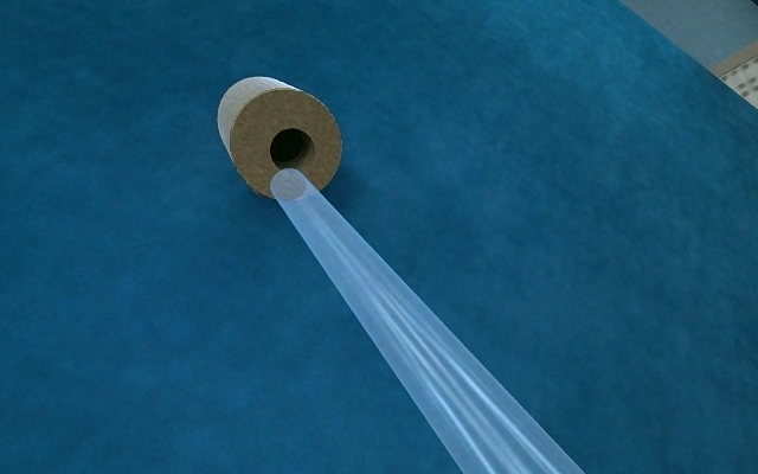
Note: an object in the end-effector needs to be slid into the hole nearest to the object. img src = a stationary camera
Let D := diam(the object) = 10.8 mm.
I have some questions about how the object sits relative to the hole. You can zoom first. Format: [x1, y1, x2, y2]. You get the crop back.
[180, 120, 350, 290]
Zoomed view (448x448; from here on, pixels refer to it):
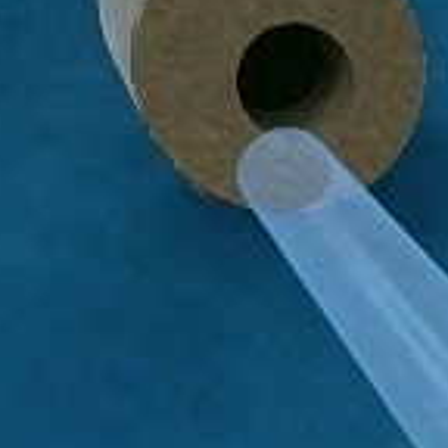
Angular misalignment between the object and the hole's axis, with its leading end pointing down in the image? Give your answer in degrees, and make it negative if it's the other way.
-2.7
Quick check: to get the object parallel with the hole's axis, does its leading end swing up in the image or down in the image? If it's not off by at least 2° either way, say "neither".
Down
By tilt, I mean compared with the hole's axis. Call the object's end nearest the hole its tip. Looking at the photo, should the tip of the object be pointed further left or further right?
It should be pointed further right.
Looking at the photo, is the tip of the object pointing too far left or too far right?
It's pointing too far left.
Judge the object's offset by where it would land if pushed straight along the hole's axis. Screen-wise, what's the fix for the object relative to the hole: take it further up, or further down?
Take it further up on the screen.
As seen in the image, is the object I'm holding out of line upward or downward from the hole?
downward
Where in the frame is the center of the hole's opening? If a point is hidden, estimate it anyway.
[299, 85]
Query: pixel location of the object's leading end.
[286, 172]
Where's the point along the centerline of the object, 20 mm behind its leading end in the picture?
[359, 263]
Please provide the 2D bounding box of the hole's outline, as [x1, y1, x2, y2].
[237, 22, 355, 141]
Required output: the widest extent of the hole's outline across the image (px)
121 px
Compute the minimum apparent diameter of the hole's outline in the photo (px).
116 px
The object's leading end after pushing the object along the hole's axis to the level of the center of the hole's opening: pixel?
[263, 143]
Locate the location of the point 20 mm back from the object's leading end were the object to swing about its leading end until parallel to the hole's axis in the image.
[352, 257]
